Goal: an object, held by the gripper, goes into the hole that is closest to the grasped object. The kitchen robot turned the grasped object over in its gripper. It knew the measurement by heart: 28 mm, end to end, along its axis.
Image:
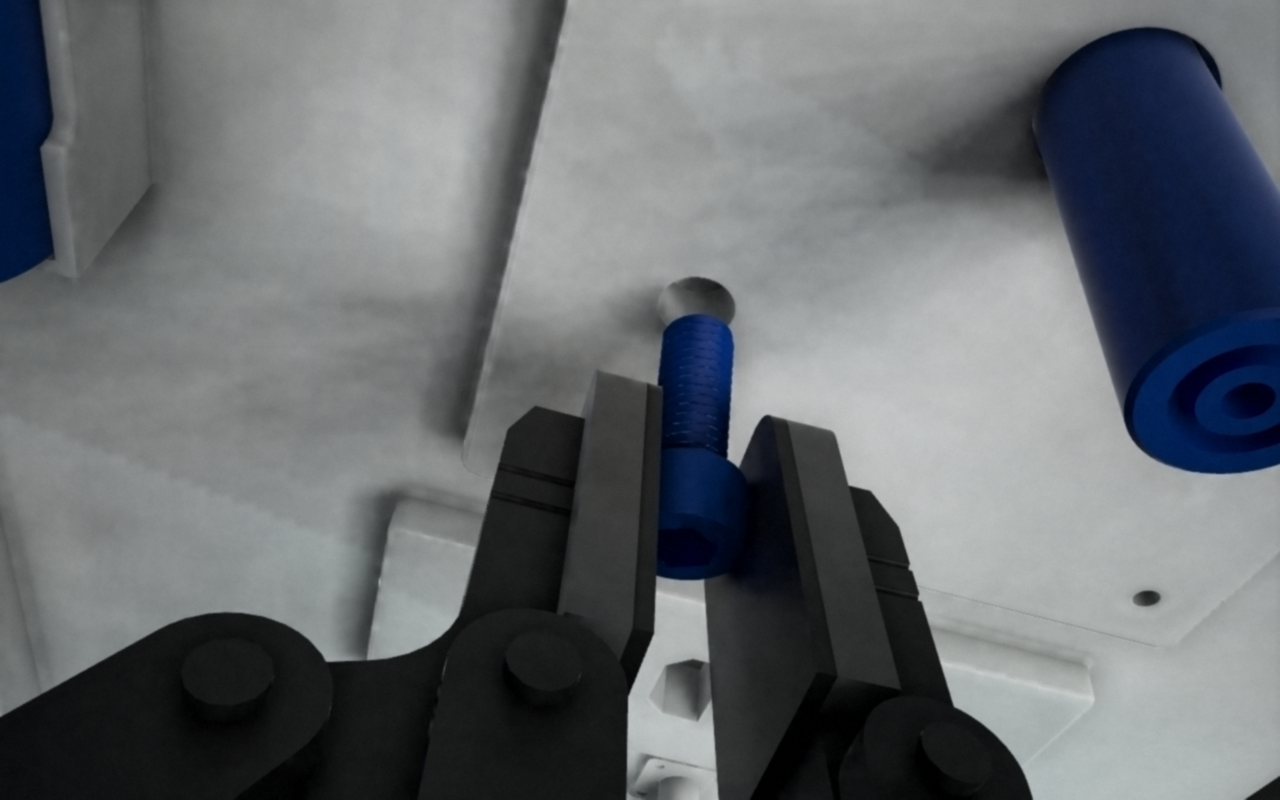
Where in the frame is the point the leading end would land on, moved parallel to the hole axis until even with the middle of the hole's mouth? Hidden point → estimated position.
(701, 307)
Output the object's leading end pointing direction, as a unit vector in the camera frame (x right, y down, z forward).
[0.10, -0.77, 0.63]
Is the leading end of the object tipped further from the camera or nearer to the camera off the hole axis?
Nearer
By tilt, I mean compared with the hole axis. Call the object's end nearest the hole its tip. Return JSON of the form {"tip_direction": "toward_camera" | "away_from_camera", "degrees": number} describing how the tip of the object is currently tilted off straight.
{"tip_direction": "toward_camera", "degrees": 7}
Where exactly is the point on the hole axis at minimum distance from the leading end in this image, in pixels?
(693, 339)
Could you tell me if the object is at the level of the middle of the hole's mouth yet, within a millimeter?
No
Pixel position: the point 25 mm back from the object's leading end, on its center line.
(682, 523)
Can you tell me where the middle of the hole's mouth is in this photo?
(696, 308)
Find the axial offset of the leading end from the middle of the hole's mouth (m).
0.006 m
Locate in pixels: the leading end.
(698, 338)
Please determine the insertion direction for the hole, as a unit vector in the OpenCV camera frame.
[0.10, -0.69, 0.72]
